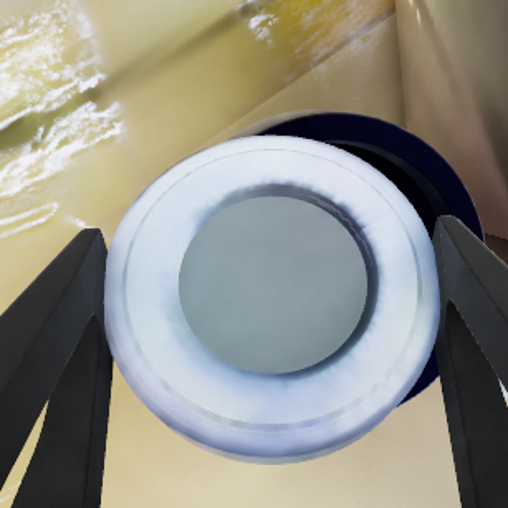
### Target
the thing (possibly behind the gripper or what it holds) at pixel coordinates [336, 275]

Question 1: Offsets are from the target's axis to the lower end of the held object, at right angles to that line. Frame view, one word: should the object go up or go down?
up
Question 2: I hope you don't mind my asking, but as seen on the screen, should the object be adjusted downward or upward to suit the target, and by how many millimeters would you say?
Upward, 1.2 mm
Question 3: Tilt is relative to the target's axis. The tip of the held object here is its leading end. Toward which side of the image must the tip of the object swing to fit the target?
Left
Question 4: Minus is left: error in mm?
-16.8 mm
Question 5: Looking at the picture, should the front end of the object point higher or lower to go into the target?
higher
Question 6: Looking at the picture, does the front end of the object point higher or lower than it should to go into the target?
lower
